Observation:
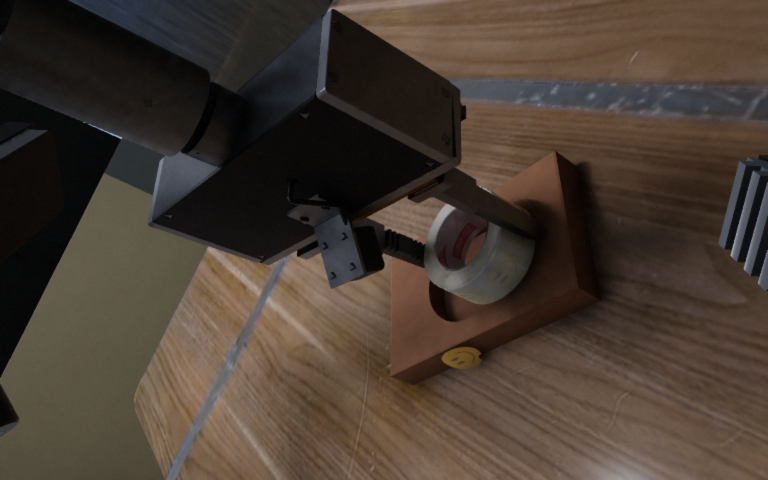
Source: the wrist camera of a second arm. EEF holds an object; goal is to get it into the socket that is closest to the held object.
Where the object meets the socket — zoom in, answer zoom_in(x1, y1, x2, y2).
zoom_in(400, 160, 630, 390)
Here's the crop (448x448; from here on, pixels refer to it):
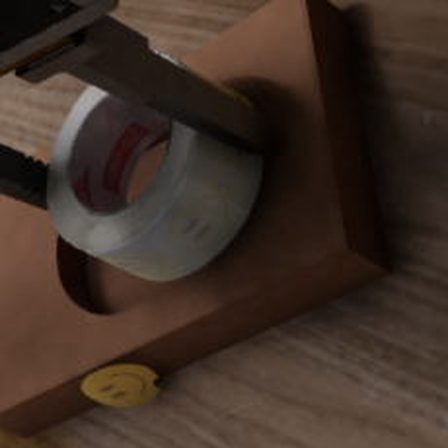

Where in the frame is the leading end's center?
[184, 183]

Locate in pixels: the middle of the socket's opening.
[129, 214]

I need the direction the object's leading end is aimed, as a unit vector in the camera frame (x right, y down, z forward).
[0.75, 0.38, 0.54]

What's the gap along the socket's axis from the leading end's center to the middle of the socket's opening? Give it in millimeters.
2 mm

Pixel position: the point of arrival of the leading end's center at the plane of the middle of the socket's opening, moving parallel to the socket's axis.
[189, 186]

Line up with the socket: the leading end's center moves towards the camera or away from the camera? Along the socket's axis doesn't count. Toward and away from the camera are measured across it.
away

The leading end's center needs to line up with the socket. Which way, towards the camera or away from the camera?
away

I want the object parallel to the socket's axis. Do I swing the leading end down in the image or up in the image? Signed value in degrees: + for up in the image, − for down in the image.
0
